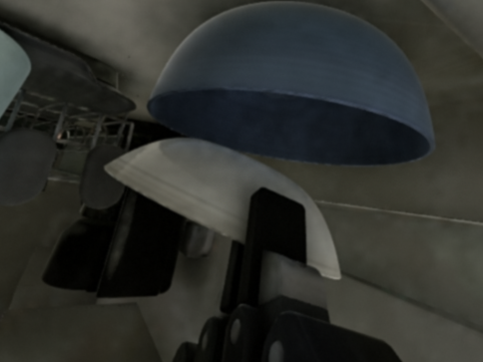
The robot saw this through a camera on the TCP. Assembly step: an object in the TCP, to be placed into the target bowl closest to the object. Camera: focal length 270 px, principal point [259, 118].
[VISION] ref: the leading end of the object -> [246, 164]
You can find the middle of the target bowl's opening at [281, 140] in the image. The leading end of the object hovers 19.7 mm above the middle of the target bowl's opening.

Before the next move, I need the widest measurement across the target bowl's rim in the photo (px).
281 px

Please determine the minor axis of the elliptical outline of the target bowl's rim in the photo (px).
65 px

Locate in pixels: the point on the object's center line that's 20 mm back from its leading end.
[232, 195]

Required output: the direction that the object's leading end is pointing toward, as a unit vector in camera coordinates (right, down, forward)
[0.40, -0.86, 0.31]

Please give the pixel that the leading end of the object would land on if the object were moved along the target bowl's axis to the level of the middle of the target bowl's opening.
[251, 134]

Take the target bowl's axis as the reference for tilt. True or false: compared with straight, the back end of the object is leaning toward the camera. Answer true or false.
true

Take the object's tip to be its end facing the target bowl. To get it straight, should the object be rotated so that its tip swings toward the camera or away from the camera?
Toward the camera

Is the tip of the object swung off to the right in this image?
Yes.

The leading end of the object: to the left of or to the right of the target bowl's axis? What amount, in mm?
Left, 19.6 mm

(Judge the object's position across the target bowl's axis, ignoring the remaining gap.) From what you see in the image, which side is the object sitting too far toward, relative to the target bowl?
The left

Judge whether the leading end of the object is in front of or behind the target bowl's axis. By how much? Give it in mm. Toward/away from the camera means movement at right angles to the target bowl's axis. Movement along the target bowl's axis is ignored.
Hard to tell from this view: probably between 12.0 mm in front and 1.0 mm behind. I'd look again from closer, or from another side.
